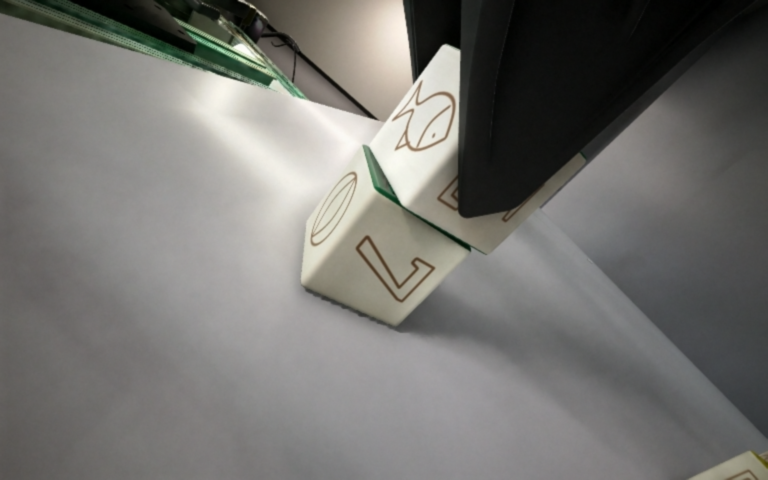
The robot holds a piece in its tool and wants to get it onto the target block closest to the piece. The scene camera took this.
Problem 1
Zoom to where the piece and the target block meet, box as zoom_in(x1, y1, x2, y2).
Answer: zoom_in(280, 80, 550, 350)
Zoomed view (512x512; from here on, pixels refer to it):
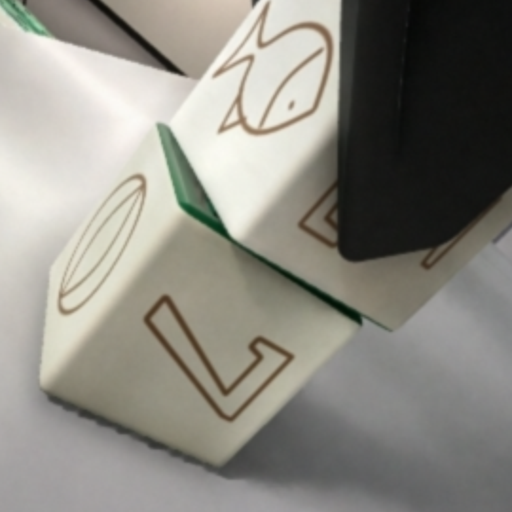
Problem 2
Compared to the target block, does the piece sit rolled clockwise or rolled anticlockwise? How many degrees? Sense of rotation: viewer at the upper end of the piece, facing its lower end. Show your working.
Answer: Across its lower end, its midline runs from (190, 176) to (345, 271)
Matched to the target block, that would run from (187, 168) to (351, 280)
So it's rolled about 9° anticlockwise
Answer: 9° anticlockwise
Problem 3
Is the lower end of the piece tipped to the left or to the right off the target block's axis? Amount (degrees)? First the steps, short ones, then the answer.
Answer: Lower end at (275, 228)
10 mm back along its center line: (326, 170)
If it were straight, that would be at (326, 170)
The difference has a component of 0.3 px to the left
At about 7.81 px/mm, that's 0.3 / 7.81 = 0.0 mm
Its upper end leans asin(0.0 / 10) = 0° that way
Answer: 0°
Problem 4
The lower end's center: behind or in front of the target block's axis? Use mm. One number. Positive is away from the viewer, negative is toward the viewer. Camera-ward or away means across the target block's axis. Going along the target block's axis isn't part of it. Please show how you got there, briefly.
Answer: Lower end at (275, 228), target block at (256, 213)
Gap along the axis ≈ 0.2 mm
Pushed straight on, it lands at (274, 229)
Its miss has a component of 0.1 px toward the viewer
Scale that way ≈ 1.58 px/mm
Offset = 0.1 / 1.58 = 0.1 mm
Answer: -0.1
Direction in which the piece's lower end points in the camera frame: [-0.61, 0.71, 0.37]
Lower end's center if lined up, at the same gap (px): (257, 212)
